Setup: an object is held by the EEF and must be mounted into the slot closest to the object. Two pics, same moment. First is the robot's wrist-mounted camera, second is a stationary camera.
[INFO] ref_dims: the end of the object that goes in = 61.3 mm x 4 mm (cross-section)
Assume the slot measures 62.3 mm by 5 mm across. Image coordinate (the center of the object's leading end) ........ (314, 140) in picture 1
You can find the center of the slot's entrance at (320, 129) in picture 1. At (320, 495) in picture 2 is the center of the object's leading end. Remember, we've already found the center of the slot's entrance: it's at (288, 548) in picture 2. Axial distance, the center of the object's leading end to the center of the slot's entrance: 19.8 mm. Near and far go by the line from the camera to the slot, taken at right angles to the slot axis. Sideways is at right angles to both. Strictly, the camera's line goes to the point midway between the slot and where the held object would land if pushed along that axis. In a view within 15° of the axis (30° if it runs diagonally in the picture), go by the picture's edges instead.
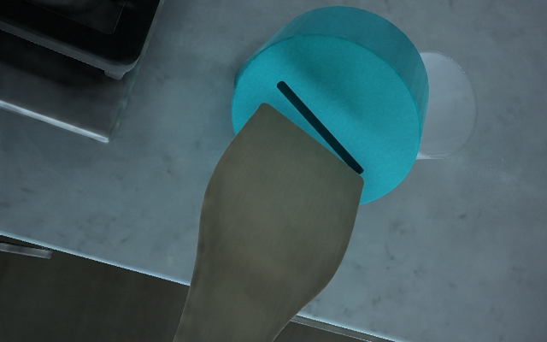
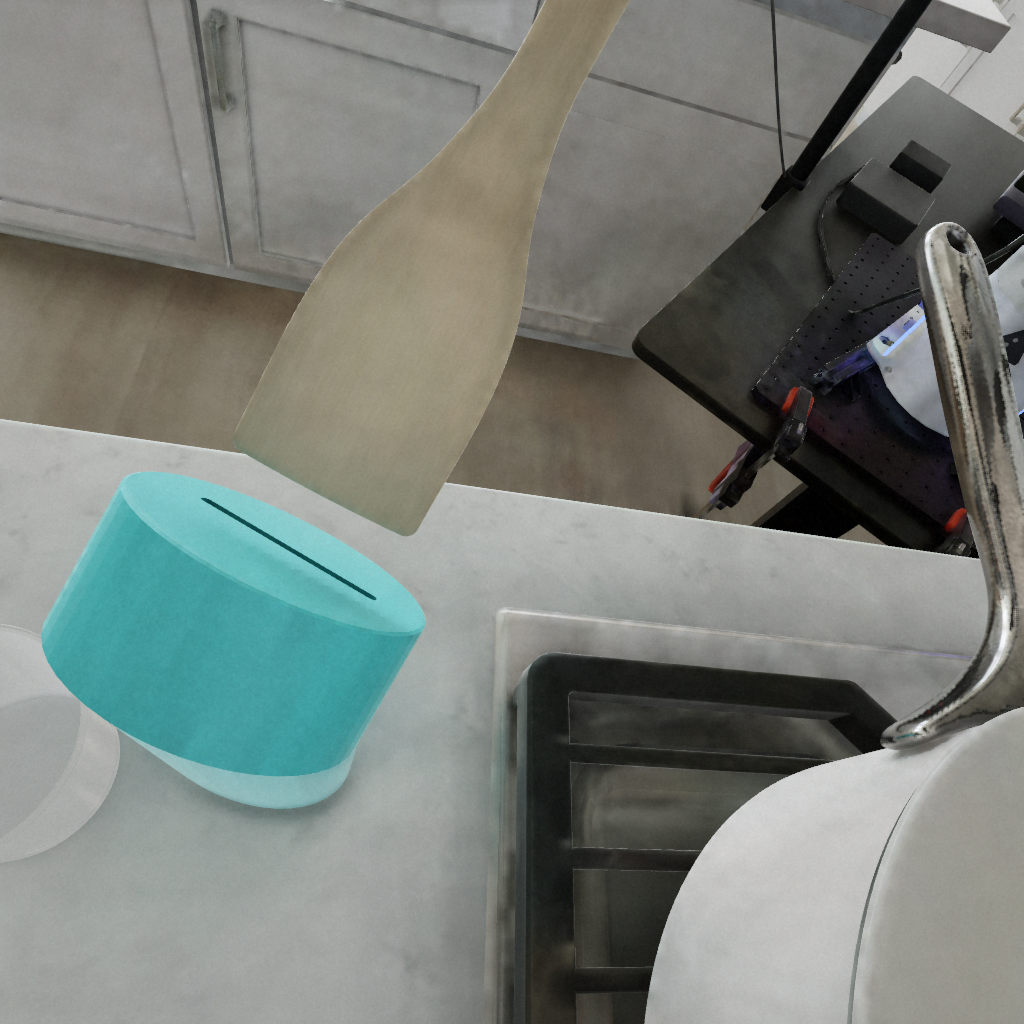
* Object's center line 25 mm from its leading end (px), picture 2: (360, 422)
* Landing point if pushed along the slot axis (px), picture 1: (324, 121)
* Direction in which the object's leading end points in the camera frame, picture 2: [-0.49, 0.87, 0.04]
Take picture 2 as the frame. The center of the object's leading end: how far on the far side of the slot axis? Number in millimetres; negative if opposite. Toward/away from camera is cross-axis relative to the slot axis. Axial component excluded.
-5
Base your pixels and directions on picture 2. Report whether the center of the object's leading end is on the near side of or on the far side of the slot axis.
Near side
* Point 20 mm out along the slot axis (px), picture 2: (320, 492)
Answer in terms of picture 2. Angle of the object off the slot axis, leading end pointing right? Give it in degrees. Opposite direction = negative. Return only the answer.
1
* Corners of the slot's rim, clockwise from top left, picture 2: (198, 497), (206, 497), (378, 598), (374, 601)
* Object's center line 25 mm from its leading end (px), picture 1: (300, 169)
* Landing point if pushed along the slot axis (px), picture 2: (288, 552)
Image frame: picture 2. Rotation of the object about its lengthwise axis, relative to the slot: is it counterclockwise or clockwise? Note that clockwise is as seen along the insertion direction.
Counterclockwise
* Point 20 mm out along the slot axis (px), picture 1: (310, 148)
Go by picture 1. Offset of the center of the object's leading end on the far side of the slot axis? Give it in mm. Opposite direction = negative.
-5
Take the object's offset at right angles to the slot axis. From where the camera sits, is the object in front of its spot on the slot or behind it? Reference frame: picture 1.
in front
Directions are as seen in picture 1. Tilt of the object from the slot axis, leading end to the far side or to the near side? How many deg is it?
0°
